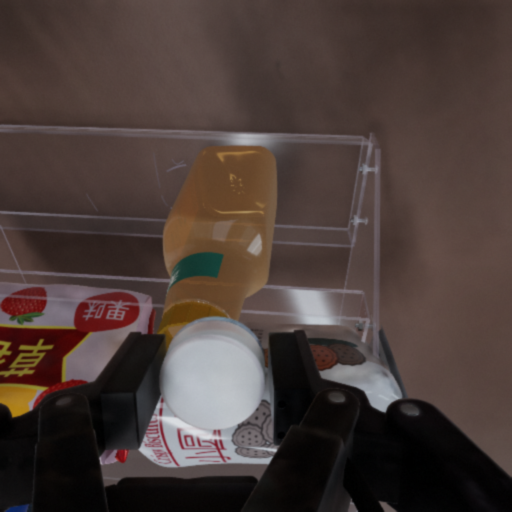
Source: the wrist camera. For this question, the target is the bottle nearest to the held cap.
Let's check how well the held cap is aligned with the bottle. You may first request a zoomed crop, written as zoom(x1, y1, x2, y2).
zoom(110, 230, 350, 470)
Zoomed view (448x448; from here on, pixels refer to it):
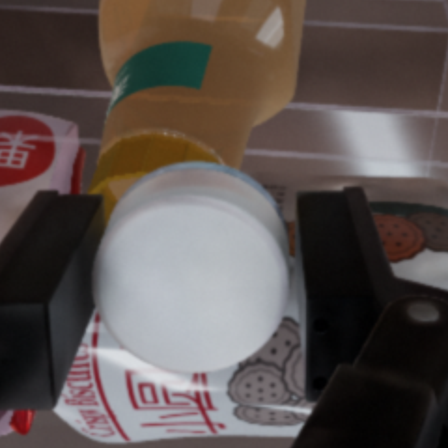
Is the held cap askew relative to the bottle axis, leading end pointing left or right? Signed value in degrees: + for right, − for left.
0
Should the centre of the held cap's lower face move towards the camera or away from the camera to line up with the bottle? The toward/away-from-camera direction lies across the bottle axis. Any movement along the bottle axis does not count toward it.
Away
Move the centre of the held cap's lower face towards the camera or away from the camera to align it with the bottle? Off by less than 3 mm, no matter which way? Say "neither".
Away
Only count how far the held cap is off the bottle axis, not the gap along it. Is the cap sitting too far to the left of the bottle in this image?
No
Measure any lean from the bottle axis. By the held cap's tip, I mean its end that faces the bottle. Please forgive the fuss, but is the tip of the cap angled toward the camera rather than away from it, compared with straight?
No
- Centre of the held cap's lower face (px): [197, 246]
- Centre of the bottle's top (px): [152, 221]
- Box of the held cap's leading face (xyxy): [105, 160, 289, 327]
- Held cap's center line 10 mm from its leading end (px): [193, 270]
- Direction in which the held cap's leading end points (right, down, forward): [-0.02, -0.23, 0.97]
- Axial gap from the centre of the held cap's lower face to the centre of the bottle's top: 1.33 cm
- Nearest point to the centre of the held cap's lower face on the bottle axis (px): [139, 268]
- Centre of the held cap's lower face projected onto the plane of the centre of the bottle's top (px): [207, 198]
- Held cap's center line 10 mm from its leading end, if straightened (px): [189, 286]
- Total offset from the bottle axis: 1.64 cm
